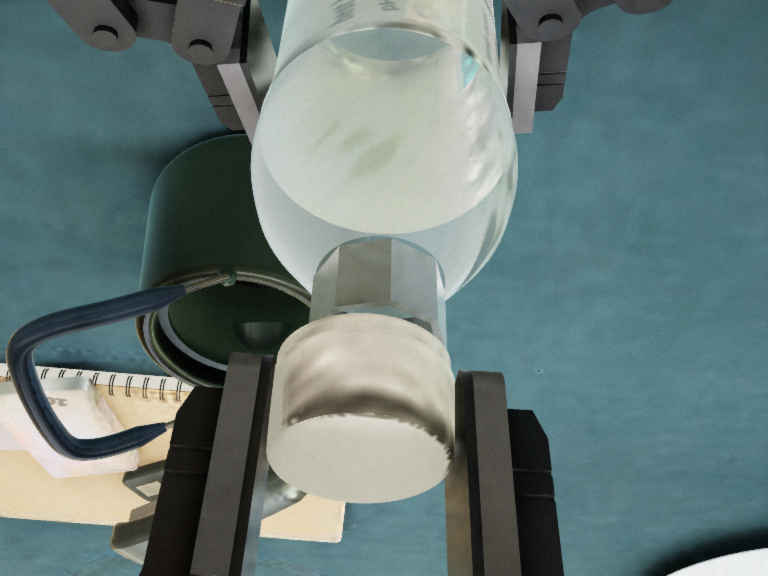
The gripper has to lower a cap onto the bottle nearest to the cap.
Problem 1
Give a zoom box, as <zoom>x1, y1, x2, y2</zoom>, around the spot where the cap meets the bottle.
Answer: <zoom>180, 240, 480, 540</zoom>
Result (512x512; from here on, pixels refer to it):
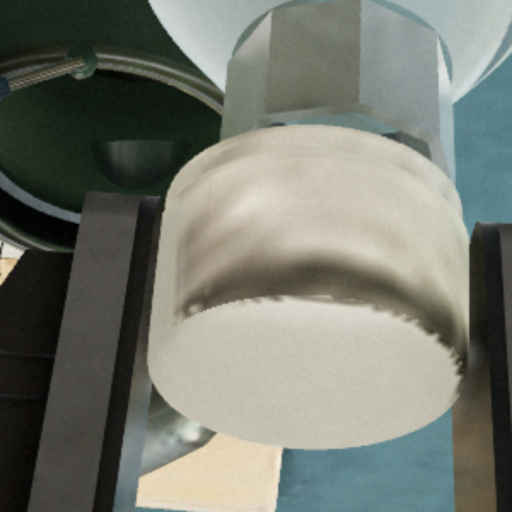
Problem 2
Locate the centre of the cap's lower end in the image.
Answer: [314, 214]
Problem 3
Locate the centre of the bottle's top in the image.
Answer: [337, 181]
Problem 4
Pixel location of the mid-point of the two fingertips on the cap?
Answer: [310, 314]
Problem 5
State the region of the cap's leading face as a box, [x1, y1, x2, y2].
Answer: [165, 122, 462, 293]
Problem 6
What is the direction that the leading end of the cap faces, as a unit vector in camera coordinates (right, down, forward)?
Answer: [0.02, -0.77, 0.64]
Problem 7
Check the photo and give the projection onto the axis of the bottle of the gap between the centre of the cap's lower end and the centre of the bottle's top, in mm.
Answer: 7.5 mm
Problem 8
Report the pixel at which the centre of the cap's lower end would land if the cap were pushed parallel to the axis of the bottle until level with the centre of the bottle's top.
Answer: [317, 156]
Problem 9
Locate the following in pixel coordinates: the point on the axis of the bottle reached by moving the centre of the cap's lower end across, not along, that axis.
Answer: [335, 238]
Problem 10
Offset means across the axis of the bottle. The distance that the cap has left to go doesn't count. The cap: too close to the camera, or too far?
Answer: Too close
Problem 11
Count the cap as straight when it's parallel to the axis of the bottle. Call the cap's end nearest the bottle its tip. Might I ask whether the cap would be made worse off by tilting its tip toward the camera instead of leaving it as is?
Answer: Yes
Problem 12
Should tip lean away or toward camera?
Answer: away
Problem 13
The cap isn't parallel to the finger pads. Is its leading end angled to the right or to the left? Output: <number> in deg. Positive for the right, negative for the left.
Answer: -0.4
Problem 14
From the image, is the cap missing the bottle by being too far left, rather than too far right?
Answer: Yes
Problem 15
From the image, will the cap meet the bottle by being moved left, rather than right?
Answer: No
